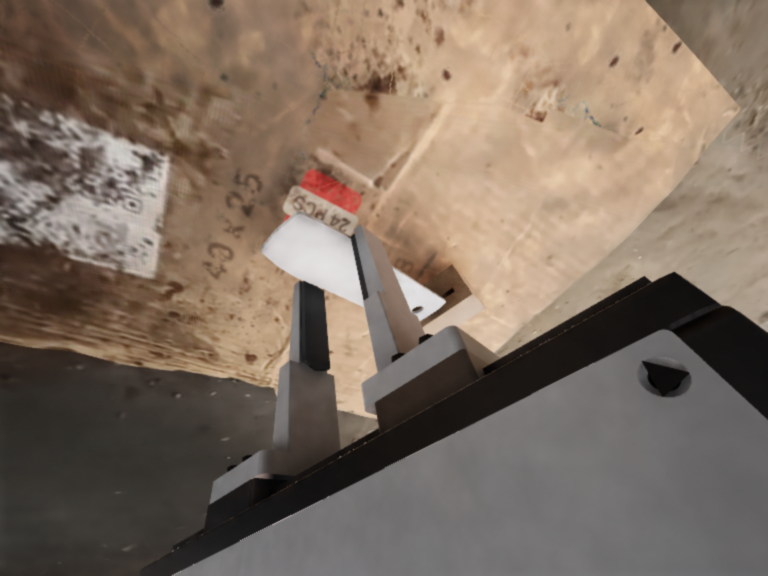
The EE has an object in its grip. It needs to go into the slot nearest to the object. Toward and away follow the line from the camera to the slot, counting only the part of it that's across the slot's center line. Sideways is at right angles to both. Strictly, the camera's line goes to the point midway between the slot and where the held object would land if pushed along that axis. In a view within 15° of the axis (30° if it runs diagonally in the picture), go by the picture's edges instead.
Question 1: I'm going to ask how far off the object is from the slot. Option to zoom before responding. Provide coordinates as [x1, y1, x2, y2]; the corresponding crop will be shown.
[310, 180, 510, 380]
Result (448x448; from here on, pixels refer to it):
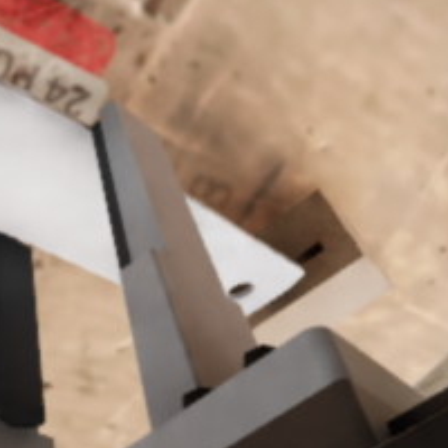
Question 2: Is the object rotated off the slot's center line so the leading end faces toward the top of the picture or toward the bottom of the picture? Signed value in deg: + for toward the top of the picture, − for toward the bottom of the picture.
0
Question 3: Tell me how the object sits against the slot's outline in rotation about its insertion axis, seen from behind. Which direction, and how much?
Clockwise, 3 degrees
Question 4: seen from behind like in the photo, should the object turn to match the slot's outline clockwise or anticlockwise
anticlockwise
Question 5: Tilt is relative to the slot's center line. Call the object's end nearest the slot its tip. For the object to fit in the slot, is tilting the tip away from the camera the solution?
Yes
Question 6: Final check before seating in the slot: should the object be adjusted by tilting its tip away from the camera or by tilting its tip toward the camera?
It should be adjusted by tilting its tip 7° away from the camera.
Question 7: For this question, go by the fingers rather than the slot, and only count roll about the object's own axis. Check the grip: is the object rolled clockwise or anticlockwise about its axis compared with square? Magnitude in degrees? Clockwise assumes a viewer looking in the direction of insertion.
2 degrees clockwise
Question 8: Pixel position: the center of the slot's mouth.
[275, 277]
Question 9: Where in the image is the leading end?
[263, 302]
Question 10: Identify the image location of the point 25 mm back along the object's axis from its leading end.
[220, 279]
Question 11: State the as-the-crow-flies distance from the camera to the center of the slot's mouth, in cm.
21.6 cm
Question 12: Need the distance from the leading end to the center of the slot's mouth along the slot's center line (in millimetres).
3
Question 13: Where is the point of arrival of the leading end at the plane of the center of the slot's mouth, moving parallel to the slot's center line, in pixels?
[267, 305]
